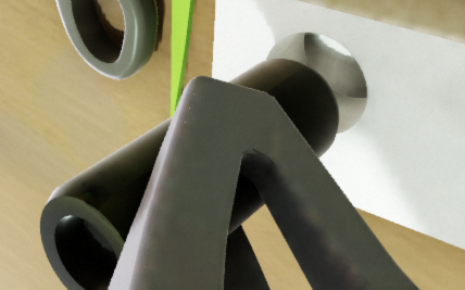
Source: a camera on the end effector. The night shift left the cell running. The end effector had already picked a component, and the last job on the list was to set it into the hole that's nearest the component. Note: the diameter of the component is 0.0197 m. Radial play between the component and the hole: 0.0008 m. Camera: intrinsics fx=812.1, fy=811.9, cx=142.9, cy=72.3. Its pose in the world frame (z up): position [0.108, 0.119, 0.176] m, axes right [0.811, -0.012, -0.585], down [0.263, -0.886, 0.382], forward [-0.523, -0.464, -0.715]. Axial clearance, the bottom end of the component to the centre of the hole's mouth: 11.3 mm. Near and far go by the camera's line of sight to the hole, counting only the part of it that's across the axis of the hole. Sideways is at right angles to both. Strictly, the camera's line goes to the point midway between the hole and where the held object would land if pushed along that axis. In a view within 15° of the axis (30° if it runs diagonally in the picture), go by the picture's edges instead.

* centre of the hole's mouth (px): (313, 84)
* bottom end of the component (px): (293, 106)
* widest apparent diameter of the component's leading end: 108 px
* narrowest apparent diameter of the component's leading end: 84 px
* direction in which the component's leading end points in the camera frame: [0.64, -0.34, 0.69]
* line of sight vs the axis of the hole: 35°
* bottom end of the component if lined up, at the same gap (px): (286, 109)
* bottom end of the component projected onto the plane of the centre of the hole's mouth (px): (320, 81)

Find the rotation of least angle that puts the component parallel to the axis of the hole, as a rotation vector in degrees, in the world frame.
[1, 4, 0]

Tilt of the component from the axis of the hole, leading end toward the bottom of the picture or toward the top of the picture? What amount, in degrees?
4° down

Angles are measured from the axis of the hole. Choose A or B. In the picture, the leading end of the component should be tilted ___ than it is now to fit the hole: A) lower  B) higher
B

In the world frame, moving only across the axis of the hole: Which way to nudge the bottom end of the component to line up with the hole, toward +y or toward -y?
-y

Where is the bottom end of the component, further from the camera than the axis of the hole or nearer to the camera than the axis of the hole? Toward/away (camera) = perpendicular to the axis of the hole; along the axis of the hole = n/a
nearer

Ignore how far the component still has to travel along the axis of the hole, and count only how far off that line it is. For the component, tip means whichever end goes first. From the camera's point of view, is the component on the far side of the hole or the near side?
The near side

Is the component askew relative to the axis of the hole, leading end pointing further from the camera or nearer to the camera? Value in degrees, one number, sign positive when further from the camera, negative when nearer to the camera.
-1

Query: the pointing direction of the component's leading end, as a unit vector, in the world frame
[0.07, -0.03, -1.00]
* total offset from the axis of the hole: 1.7 mm
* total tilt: 4°
